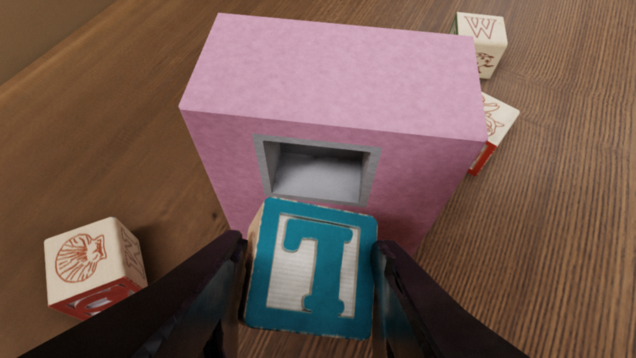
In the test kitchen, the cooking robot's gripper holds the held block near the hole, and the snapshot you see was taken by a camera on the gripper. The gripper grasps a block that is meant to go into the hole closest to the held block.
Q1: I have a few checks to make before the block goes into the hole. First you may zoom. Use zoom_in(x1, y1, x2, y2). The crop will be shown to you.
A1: zoom_in(120, 68, 410, 358)
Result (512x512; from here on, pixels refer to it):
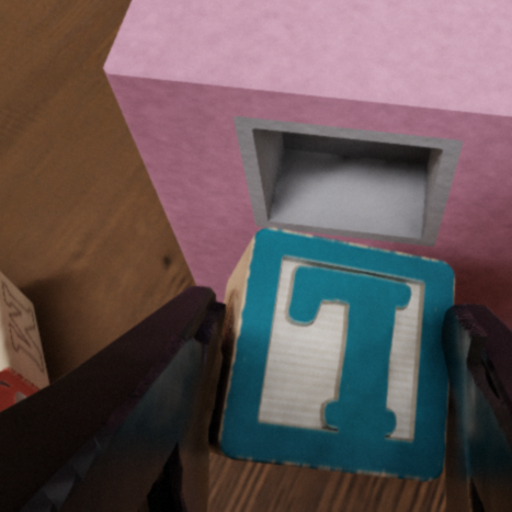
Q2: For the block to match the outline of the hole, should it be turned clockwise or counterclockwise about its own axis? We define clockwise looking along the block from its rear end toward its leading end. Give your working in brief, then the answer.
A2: Across its leading end, its midline runs from [242, 249] to [417, 282]
Matched to the hole, that would run from [242, 256] to [424, 276]
So it's rolled about 17° clockwise
Answer: counterclockwise
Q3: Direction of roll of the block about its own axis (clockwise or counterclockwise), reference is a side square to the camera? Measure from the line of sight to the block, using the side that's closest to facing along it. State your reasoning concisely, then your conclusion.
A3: Across its leading end, its midline runs from [242, 249] to [417, 282]
Square to the camera, that would run from [242, 255] to [423, 277]
So it's rolled about 13° clockwise
Answer: clockwise
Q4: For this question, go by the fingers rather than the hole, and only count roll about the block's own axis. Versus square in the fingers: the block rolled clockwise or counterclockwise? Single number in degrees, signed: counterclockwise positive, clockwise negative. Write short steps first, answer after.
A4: Across its leading end, its midline runs from [242, 249] to [417, 282]
Square in the fingers, that would run from [242, 256] to [423, 276]
So it's rolled about 15° clockwise
Answer: -15
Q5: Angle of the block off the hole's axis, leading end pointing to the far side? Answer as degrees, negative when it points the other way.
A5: -11
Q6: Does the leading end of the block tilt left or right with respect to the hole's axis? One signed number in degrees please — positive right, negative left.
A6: -1
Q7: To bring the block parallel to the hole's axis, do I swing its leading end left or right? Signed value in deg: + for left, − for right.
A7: -1
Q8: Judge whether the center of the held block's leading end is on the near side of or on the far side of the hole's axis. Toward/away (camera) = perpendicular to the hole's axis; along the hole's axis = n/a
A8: near side
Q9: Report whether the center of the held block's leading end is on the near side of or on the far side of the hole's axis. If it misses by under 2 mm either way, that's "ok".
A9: near side
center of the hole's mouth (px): [345, 189]
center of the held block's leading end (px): [332, 266]
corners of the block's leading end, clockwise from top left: [257, 222], [455, 261], [388, 298], [231, 270]
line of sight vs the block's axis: 75°
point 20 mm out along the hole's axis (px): [330, 290]
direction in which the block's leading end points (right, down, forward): [0.11, -0.93, 0.36]
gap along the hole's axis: 17.5 mm
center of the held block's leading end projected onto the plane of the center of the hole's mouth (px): [346, 177]
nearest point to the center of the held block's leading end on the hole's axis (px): [332, 276]
